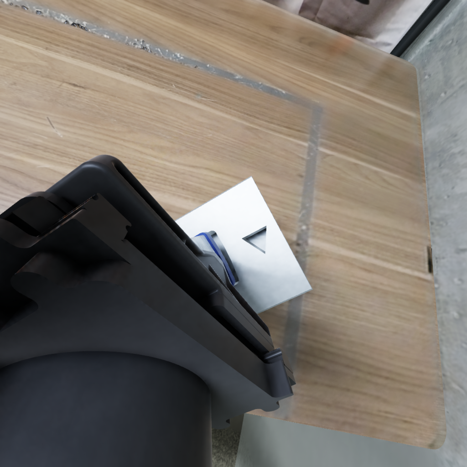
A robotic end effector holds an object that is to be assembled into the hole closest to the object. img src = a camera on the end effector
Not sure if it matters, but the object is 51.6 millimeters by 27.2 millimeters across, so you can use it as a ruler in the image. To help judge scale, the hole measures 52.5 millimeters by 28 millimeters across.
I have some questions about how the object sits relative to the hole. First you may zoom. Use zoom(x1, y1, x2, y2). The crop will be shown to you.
zoom(140, 190, 270, 320)
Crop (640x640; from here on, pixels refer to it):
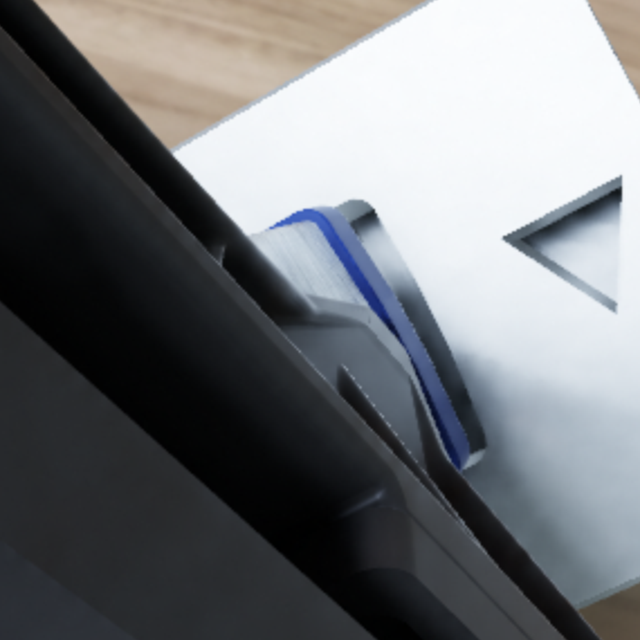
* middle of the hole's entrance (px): (367, 351)
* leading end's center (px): (348, 358)
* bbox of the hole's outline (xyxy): [242, 187, 500, 517]
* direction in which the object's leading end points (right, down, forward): [0.17, -0.07, 0.98]
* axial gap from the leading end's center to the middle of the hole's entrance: 0.59 cm
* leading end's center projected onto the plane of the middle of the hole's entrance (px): (359, 354)

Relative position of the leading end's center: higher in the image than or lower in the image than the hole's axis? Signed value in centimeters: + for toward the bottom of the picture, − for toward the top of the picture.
+0.01

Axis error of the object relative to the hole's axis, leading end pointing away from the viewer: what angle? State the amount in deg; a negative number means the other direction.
+0.8

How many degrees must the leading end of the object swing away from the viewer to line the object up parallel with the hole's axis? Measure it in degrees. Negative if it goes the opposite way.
-0.8

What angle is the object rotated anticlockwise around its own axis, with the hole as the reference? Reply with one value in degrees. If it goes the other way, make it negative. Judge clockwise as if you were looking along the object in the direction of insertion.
+1.1

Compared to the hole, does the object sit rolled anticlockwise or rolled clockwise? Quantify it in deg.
1.1° anticlockwise

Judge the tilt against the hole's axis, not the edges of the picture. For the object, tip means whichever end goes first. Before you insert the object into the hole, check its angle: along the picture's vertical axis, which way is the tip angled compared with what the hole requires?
Up

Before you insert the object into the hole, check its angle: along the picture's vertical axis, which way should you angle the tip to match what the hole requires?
Down

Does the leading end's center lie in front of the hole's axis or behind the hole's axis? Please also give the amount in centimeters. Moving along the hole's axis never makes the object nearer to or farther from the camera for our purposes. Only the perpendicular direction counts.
0.17 cm behind
